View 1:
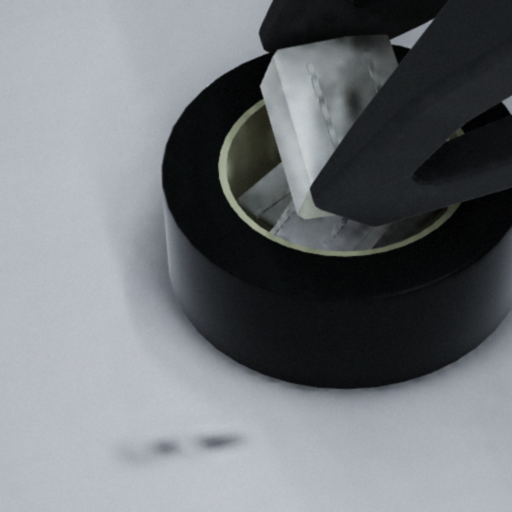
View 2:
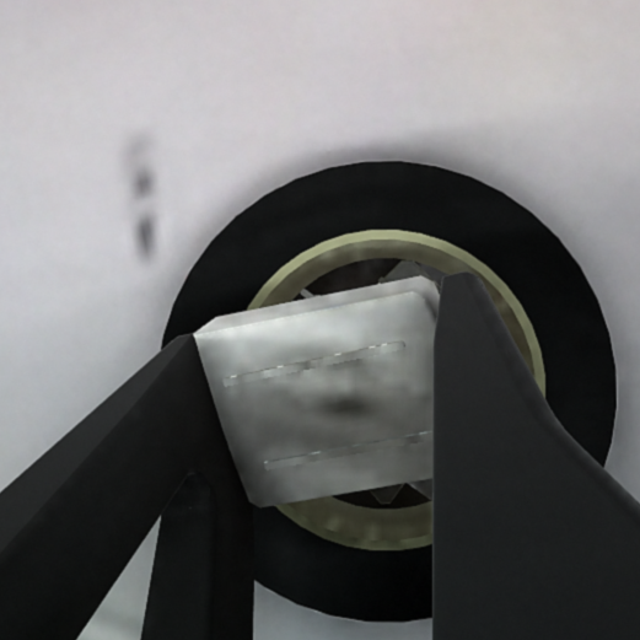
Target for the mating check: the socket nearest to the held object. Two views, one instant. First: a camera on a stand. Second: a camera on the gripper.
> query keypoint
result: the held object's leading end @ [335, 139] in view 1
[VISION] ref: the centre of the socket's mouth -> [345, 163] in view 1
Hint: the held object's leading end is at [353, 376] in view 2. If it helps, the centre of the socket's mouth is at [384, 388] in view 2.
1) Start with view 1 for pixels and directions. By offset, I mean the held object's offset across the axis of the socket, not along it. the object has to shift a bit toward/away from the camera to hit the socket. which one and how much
away, 3 mm
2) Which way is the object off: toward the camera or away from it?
Toward the camera, 3 mm.
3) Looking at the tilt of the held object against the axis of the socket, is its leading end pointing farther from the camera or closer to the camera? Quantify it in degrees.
7° farther
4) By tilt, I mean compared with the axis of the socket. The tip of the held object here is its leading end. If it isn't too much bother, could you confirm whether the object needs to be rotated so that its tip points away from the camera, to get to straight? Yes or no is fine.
No
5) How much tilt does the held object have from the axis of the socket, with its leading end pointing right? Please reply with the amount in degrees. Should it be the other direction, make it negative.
-17
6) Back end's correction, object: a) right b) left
b
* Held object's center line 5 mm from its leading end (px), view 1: [344, 120]
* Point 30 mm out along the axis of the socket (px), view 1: [343, 20]
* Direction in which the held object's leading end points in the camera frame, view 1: [-0.31, 0.57, 0.76]
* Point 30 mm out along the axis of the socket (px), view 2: [382, 403]
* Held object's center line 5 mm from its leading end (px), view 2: [345, 391]
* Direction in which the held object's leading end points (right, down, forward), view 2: [0.17, -0.24, 0.95]
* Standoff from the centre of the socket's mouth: 9 mm
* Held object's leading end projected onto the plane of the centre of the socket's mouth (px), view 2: [356, 374]
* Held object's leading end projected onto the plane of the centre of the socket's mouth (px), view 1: [336, 179]
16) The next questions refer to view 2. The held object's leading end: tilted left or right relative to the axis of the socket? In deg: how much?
8° right
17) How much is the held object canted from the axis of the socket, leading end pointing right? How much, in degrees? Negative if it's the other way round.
8
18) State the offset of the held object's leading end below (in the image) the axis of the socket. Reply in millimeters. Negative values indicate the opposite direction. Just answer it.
-2
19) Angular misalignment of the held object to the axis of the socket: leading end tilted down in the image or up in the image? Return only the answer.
Up
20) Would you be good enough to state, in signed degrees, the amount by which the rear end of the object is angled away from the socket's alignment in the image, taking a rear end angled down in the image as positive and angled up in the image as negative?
+17°
